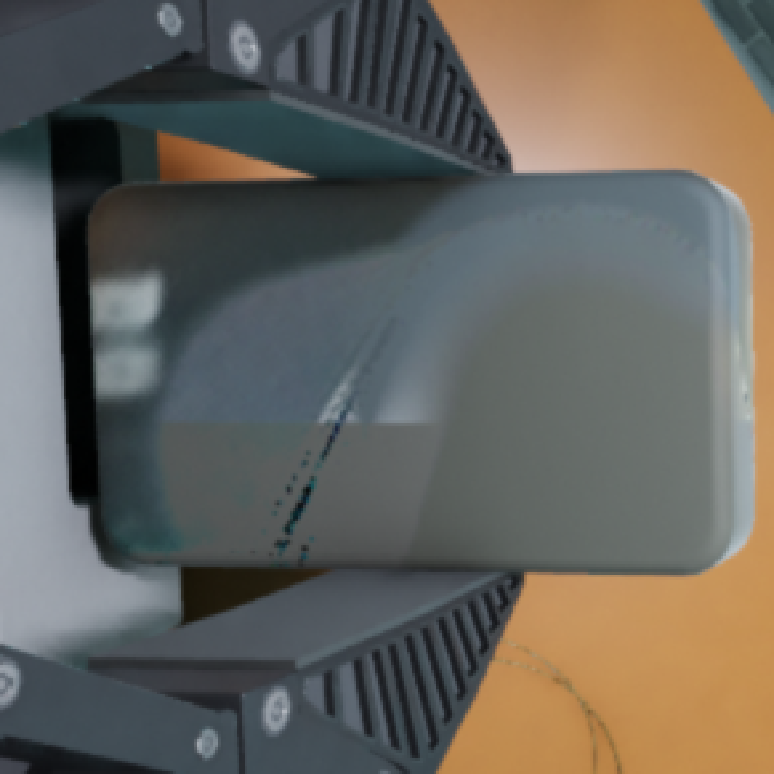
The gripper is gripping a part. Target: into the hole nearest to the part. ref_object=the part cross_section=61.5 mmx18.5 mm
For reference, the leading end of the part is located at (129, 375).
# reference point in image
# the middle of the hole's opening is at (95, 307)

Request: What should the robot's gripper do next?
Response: Tilt the part's back end 16° away from the camera, pivoting on its leading end. Move the part 11.4 mm up in the image and 2.0 mm away from the camera. Then guide it straight in.
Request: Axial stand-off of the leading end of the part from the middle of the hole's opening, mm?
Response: 5.4 mm
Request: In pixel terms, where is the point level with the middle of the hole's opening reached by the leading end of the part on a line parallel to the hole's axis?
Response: (94, 376)
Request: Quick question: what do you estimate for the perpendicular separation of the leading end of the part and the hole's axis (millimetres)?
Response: 11.6 mm
